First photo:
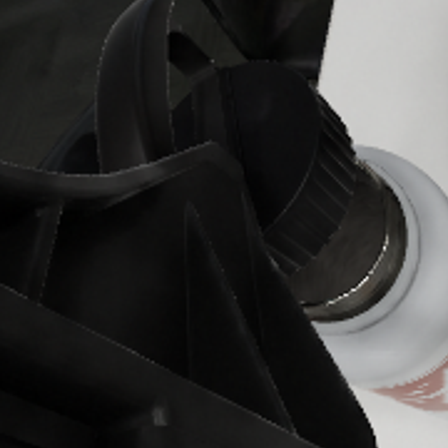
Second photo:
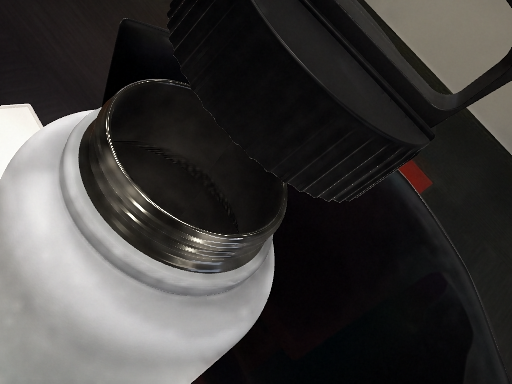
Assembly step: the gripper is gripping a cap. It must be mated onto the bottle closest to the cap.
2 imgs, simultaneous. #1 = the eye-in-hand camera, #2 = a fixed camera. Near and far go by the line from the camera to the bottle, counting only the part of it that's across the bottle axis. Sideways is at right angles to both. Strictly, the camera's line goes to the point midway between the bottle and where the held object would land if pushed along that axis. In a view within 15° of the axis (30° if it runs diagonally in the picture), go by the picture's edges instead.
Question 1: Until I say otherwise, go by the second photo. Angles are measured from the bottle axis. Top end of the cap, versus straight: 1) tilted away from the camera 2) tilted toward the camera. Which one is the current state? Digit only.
1
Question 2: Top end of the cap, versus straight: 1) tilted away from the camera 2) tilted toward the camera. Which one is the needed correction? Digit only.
2
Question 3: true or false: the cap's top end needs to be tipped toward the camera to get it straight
true
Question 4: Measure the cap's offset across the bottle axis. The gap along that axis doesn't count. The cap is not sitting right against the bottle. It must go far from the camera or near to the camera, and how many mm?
Near to the camera, by 4 mm.
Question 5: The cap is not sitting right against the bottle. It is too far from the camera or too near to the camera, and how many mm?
Too far from the camera, by 4 mm.
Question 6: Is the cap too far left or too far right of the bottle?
right
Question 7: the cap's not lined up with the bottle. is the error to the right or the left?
to the right
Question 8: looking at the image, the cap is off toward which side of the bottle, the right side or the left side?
the right side
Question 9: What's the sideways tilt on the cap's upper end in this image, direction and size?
Right, 7°
